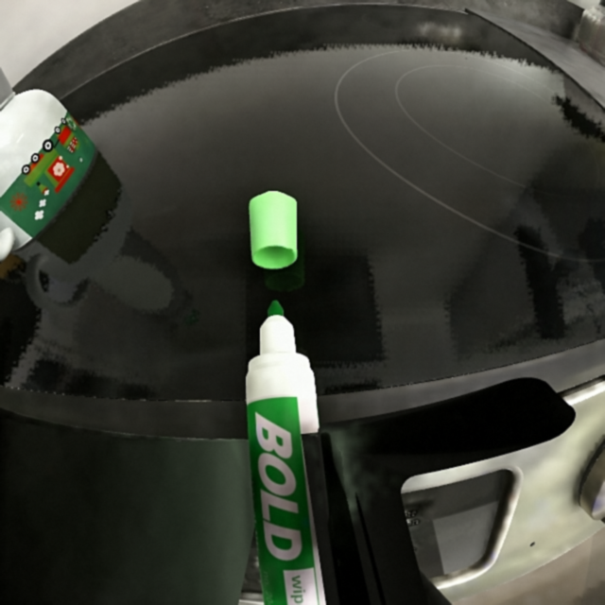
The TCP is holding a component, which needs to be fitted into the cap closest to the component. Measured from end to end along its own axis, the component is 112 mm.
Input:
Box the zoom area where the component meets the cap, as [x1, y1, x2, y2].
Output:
[120, 160, 370, 410]
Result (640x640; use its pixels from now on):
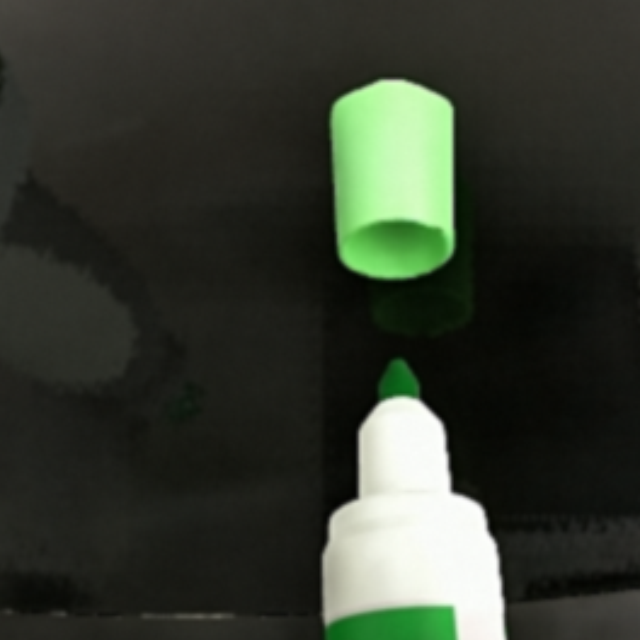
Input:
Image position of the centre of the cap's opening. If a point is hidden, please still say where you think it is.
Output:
(395, 250)
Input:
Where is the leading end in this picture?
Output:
(397, 362)
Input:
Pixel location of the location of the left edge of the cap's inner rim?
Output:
(342, 253)
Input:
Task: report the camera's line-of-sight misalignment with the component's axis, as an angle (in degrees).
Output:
58
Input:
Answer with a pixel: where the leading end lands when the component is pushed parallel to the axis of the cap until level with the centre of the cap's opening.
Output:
(391, 219)
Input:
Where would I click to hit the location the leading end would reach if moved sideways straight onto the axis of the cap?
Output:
(401, 386)
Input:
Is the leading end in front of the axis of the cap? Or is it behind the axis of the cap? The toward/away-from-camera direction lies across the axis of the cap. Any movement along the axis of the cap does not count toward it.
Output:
in front
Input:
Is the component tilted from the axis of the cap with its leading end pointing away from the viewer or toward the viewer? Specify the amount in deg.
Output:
9 degrees away
